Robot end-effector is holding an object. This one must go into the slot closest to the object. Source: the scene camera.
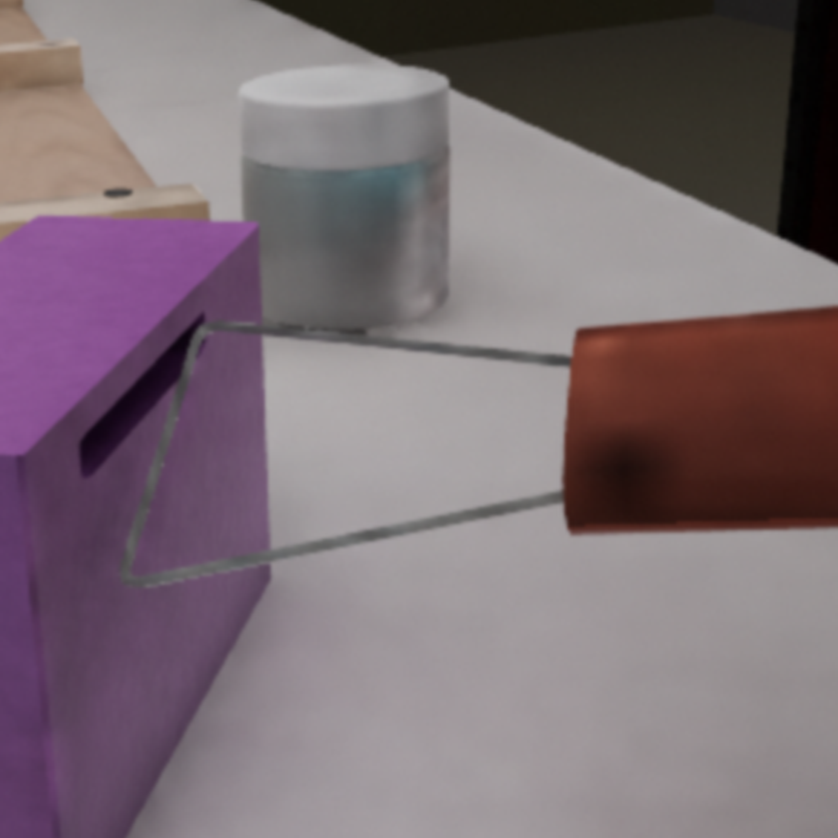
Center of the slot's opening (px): (149, 389)
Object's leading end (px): (158, 446)
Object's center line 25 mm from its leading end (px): (360, 434)
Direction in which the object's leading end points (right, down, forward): [-0.90, 0.07, 0.42]
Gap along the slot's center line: 2.4 mm
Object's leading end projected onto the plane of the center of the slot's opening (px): (139, 444)
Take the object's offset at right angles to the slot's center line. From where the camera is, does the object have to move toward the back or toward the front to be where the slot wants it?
back
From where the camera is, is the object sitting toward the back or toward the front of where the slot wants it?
front
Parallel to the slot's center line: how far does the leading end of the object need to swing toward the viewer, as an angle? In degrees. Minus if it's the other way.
6
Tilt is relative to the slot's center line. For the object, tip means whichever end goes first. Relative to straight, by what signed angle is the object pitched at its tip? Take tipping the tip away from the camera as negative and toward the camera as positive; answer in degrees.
-6°
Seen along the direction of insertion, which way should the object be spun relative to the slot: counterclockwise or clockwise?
It should be spun clockwise.
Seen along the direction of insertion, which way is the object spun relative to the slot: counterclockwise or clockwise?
It's spun counterclockwise.
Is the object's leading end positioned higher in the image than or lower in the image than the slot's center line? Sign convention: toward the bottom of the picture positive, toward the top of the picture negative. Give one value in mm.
6.7
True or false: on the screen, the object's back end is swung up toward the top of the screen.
True
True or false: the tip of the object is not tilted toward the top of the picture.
True
